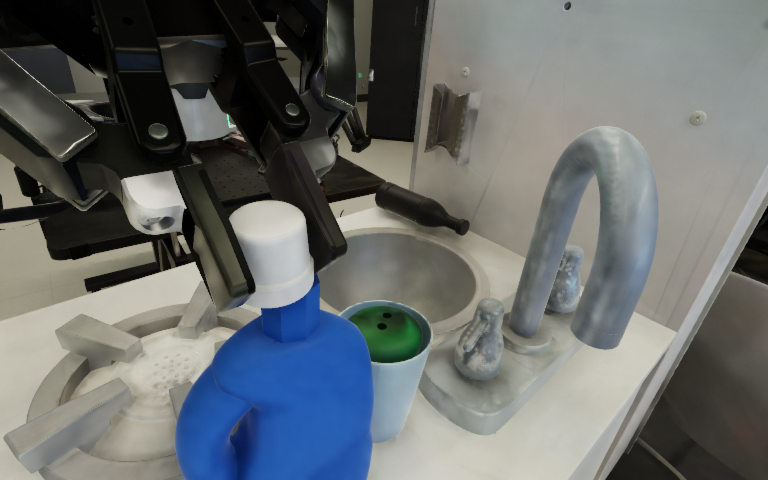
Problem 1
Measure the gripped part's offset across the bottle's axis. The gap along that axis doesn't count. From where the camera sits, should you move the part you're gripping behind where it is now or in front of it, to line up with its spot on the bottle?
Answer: Behind

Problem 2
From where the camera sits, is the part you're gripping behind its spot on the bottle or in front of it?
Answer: In front

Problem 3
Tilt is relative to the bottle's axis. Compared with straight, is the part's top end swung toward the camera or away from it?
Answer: The top end is swung toward the camera.

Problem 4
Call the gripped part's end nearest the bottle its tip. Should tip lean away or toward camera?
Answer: toward

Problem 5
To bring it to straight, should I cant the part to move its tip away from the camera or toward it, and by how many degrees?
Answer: Tip toward the camera, 6.4°

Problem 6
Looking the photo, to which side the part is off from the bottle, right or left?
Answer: Left

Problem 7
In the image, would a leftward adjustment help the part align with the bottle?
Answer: No

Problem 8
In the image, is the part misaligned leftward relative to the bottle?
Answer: Yes
